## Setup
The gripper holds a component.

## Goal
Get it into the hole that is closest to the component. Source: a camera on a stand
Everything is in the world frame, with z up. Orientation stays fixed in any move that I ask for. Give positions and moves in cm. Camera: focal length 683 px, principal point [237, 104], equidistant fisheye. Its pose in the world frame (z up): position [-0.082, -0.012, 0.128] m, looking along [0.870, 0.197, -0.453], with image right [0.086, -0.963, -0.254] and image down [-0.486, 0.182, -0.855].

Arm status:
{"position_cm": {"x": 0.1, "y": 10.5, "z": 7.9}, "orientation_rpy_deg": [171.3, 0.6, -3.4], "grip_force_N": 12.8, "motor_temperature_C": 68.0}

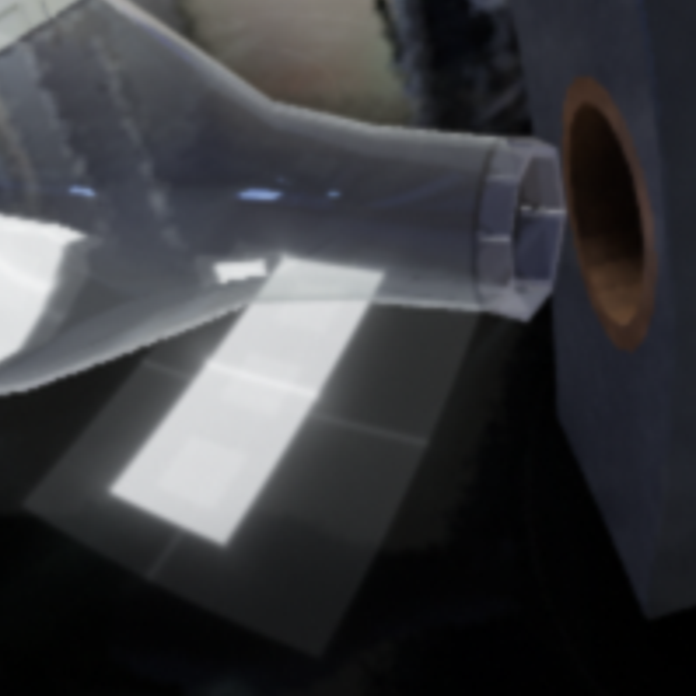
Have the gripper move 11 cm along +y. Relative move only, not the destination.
{"x": 0.0, "y": 11.0, "z": 0.0}
